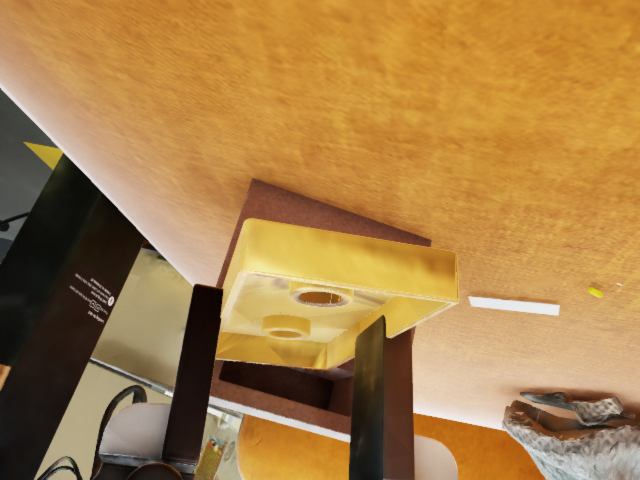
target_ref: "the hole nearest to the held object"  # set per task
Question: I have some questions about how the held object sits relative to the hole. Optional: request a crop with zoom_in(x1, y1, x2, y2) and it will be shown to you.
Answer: zoom_in(110, 130, 450, 470)
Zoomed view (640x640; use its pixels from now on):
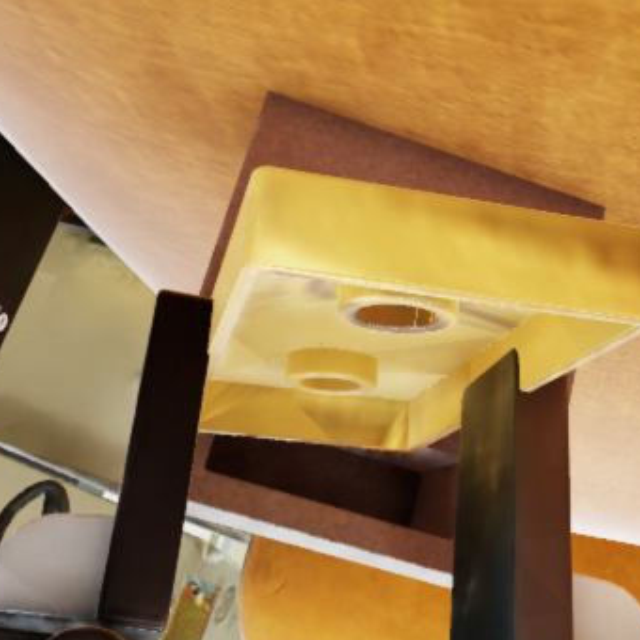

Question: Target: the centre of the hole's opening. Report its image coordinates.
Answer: [341, 464]

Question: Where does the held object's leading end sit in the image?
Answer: [301, 413]

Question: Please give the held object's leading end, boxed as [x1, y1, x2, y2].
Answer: [178, 371, 416, 454]

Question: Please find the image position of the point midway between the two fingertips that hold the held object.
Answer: [358, 345]

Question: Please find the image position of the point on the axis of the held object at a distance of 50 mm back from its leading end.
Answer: [369, 343]

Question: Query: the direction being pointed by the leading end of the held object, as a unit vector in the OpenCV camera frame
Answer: [-0.25, 0.36, 0.90]

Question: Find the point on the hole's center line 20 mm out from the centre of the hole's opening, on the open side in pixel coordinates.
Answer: [368, 453]

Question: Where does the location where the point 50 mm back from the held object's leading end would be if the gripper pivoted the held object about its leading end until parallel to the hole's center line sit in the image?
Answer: [369, 361]

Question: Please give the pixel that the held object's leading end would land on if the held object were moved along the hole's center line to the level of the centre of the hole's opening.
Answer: [298, 415]

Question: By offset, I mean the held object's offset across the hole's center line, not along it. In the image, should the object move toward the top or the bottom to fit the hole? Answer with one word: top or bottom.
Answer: bottom

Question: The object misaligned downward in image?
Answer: No

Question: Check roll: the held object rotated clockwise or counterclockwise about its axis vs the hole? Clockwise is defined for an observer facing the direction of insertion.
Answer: Counterclockwise

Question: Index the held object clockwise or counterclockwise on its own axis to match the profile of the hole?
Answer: Clockwise

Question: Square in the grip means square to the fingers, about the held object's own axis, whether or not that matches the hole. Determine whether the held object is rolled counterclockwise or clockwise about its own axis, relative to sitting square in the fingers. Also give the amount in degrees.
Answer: Counterclockwise, 2 degrees

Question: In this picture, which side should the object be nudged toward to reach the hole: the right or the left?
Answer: It should be nudged toward the right.

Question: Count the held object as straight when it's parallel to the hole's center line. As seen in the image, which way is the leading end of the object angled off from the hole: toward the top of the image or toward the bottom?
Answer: bottom

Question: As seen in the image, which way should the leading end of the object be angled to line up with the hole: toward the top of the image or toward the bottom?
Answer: top
